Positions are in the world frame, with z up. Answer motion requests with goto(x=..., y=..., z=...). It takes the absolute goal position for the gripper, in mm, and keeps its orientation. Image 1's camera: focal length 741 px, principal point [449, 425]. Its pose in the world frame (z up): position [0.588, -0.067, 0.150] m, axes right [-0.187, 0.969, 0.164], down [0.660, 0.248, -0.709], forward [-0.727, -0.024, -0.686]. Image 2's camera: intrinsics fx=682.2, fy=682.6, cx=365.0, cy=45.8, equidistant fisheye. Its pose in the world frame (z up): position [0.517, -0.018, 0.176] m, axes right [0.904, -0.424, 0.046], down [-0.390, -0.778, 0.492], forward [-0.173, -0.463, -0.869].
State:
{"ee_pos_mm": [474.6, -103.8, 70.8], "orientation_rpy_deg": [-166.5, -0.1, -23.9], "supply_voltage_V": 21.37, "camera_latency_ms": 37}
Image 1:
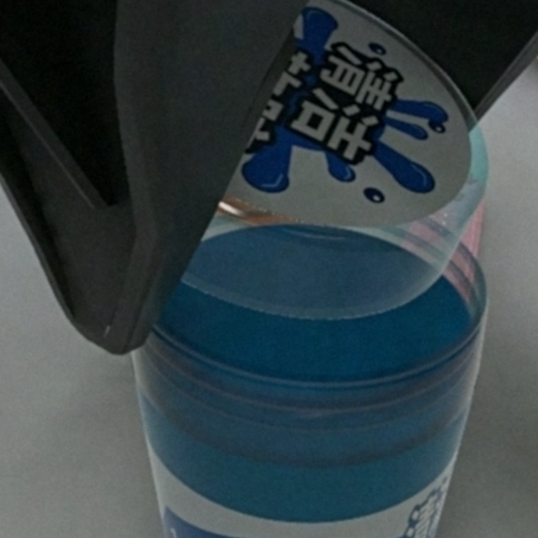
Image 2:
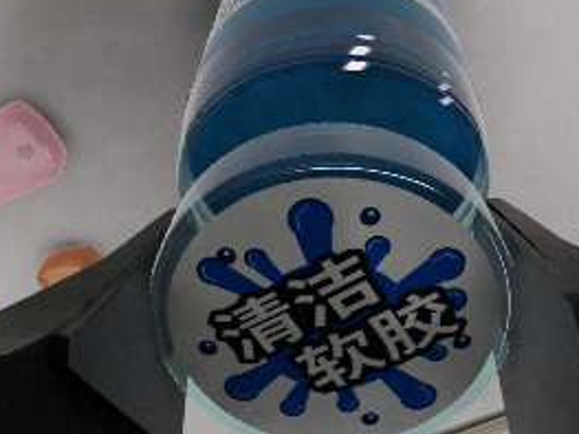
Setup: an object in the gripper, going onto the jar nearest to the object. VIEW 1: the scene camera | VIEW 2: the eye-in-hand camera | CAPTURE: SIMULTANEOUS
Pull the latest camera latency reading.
37 ms
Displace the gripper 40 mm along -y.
goto(x=474.6, y=-143.8, z=70.8)
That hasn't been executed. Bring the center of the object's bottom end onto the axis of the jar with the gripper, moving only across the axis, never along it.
goto(x=479.3, y=-95.2, z=70.8)
